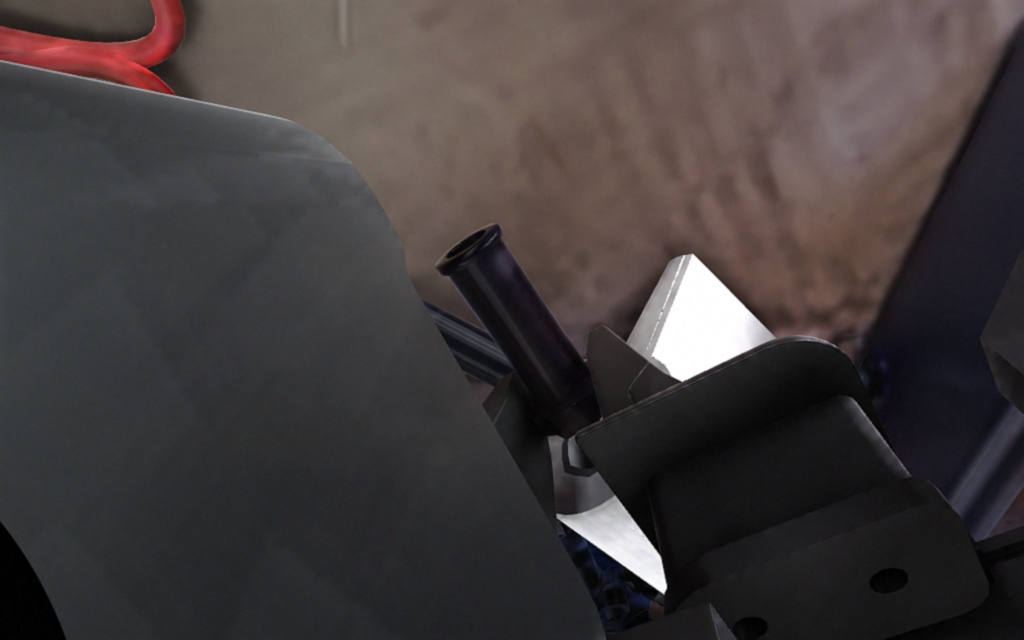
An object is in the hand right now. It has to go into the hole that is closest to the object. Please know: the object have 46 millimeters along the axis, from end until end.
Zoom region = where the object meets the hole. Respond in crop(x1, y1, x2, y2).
crop(370, 180, 820, 630)
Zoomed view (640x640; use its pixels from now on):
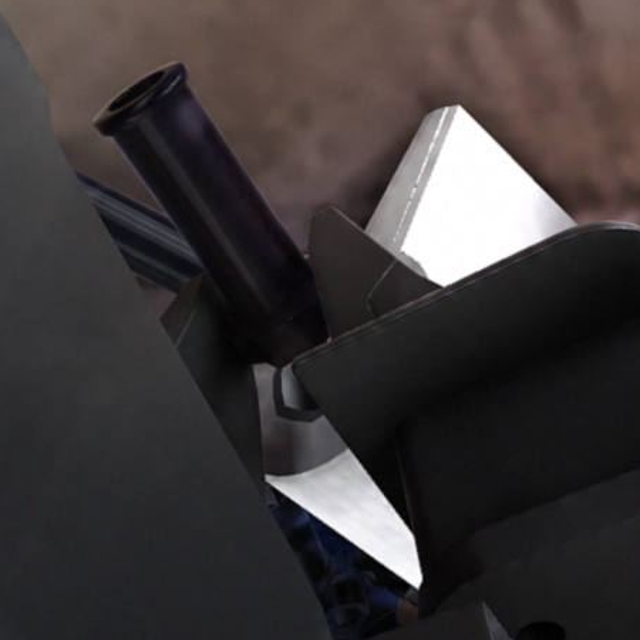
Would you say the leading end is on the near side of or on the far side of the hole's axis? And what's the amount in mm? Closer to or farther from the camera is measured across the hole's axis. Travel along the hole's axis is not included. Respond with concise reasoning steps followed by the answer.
Leading end at (301, 328), hole at (325, 356)
Gap along the axis ≈ 9.8 mm
Pushed straight in, it lands at (342, 361)
Its miss has a component of 16.4 px to the near side
Scale that way ≈ 3.34 px/mm
Offset = 16.4 / 3.34 = 4.9 mm
=> near side, 4.9 mm
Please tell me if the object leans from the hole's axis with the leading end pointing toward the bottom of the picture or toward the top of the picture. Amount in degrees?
down, 14 deg
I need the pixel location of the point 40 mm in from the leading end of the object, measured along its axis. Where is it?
(159, 125)
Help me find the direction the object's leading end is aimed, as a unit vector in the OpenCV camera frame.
[0.54, 0.78, 0.31]
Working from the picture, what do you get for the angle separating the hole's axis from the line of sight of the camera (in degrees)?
58 deg
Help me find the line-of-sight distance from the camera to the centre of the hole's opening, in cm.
15.5 cm
